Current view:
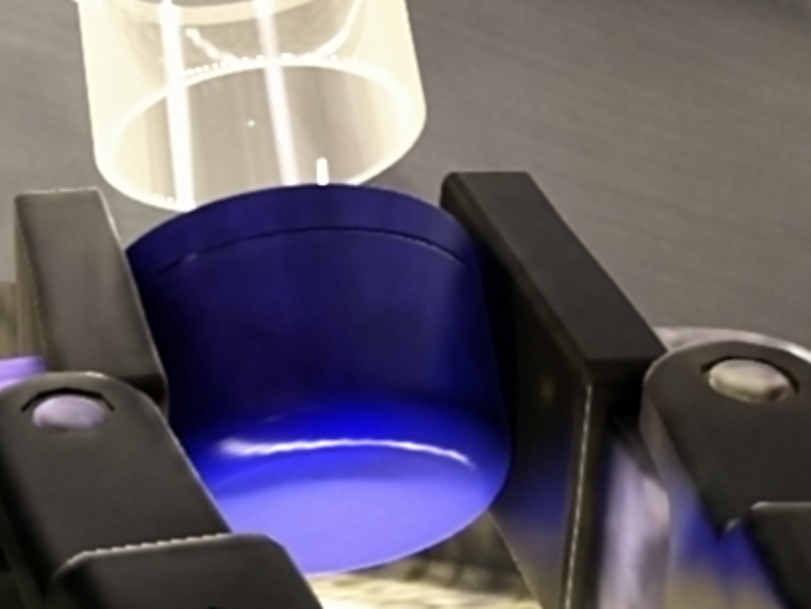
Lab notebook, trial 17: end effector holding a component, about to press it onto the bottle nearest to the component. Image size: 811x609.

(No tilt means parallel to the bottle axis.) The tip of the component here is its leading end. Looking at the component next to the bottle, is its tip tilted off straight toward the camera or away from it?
Its tip is tilted off away from the camera.

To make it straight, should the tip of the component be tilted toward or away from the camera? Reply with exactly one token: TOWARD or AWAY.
TOWARD

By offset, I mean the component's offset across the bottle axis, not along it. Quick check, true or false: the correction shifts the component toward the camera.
True

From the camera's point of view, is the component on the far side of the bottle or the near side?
The far side
